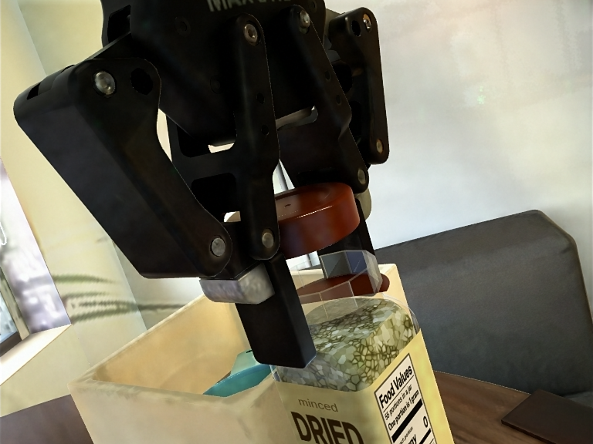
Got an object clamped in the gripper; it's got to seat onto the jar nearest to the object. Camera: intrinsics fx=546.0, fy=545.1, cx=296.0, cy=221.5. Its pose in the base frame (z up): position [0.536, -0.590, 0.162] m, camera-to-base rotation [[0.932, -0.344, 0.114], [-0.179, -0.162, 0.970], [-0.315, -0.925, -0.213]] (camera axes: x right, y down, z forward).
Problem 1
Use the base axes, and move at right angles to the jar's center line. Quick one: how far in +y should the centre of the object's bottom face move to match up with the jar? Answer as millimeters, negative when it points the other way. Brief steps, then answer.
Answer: Move right ≈ 3.5 mm, along [0.99, -0.12, 0.00]
Move away from the camera ≈ -2.7 mm, along [0.12, 0.99, 0.00]
y: 3.5 × -0.12 + -2.7 × 0.99 = -3.1 mm
Answer: -3.1
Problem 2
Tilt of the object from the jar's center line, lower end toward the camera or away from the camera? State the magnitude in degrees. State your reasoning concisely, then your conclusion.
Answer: Lower end at (296, 236)
10 mm back along its center line: (288, 209)
If it were straight, that would be at (287, 209)
The difference has a component of 0.3 px toward the camera
At about 0.55 px/mm, that's 0.3 / 0.55 = 0.5 mm
Its rear end leans asin(0.5 / 10) = 3° that way, so its lower end points away from the camera
Answer: 3° away
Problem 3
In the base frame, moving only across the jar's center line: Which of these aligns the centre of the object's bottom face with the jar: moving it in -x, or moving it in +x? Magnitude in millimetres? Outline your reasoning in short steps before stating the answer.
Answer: Move right ≈ 3.5 mm, along [0.99, -0.12, 0.00]
Move away from the camera ≈ -2.7 mm, along [0.12, 0.99, 0.00]
x: 3.5 × 0.99 + -2.7 × 0.12 = 3.1 mm
Answer: 3.1 mm +x
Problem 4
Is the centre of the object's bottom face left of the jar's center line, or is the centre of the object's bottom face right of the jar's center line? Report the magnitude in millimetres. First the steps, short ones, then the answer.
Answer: Lower end at (296, 236), jar at (320, 272)
Gap along the axis ≈ 14.0 mm
Pushed straight on, it lands at (309, 273)
Its miss has a component of 10.2 px left
Scale that way ≈ 2.91 px/mm
Offset = 10.2 / 2.91 = 3.5 mm
Answer: 3.5 mm left
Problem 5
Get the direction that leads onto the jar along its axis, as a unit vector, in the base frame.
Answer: [0.00, 0.00, -1.00]
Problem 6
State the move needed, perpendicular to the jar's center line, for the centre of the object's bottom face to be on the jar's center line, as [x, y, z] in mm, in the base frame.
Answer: [3.2, -3.1, 0.0]
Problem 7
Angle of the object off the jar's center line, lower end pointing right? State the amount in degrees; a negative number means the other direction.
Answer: -2
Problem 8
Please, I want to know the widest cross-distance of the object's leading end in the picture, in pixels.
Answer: 130
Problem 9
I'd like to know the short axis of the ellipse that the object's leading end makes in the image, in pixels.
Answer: 37
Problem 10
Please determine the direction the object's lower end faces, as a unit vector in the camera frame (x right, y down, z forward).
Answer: [0.28, 0.92, 0.26]
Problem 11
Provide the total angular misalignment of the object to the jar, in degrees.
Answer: 3
